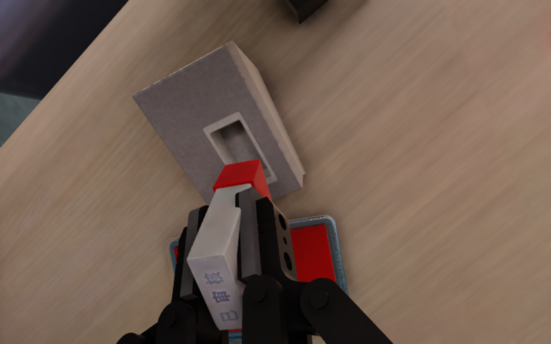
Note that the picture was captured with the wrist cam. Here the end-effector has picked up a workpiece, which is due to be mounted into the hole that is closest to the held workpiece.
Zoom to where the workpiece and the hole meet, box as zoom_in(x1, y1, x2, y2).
zoom_in(150, 34, 460, 344)
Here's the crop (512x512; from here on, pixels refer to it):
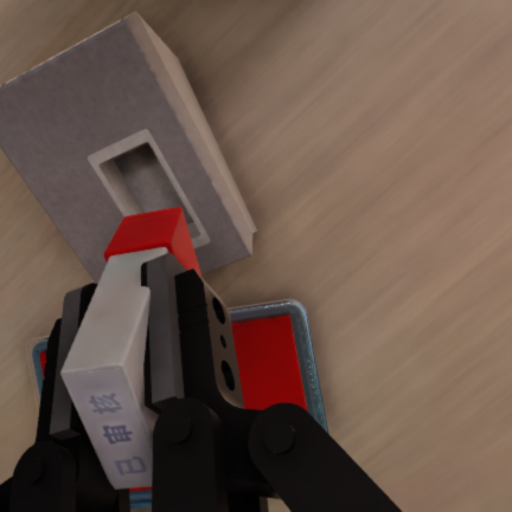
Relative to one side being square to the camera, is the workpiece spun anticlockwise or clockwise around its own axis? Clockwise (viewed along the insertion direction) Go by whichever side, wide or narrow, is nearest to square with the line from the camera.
anticlockwise
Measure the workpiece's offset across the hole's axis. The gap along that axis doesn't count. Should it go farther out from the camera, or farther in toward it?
Farther in toward the camera, 1.6 mm.
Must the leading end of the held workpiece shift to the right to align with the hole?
no
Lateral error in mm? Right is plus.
12.1 mm
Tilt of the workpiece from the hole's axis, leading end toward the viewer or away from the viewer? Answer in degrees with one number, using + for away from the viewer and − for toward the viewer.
+2
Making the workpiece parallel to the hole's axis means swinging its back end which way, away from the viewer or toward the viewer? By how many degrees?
away, 2°
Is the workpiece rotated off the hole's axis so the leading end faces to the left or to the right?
right
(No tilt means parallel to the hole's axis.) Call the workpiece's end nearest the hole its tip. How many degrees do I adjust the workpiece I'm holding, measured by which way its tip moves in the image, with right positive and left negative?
-2°
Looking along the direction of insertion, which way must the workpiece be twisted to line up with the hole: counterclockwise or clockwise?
counterclockwise
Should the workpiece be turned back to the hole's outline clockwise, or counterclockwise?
counterclockwise
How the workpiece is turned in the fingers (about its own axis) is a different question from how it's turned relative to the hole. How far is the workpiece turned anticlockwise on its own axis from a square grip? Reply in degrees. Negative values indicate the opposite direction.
-12
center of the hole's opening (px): (151, 200)
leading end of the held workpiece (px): (169, 266)
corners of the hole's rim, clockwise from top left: (97, 164), (147, 141), (201, 235), (153, 254)
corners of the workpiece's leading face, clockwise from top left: (122, 216), (181, 205), (212, 312), (157, 320)
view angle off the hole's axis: 28°
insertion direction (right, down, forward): [0.08, -0.48, 0.87]
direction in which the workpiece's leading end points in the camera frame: [0.10, -0.45, 0.89]
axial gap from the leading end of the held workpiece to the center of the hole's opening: 34.1 mm
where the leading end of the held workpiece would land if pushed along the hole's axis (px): (182, 214)
